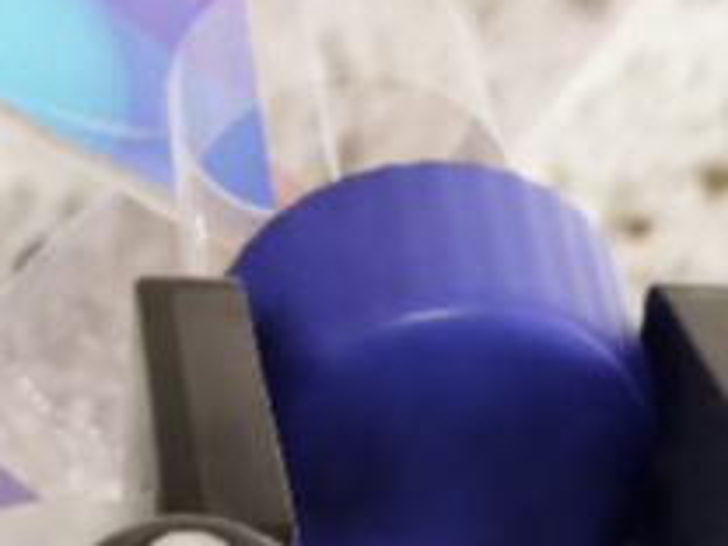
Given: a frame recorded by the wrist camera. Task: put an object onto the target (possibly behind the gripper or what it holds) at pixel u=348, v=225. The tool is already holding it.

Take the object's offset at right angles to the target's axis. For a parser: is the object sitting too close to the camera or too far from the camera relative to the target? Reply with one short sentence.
It is too far from the camera.
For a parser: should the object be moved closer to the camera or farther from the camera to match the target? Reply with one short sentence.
It should be moved closer to the camera.
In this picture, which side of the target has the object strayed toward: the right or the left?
It has strayed toward the right.
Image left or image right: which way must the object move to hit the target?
Image left
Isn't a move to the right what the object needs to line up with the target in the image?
No
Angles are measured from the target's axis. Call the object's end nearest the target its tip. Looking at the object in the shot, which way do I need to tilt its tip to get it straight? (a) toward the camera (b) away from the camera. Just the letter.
b
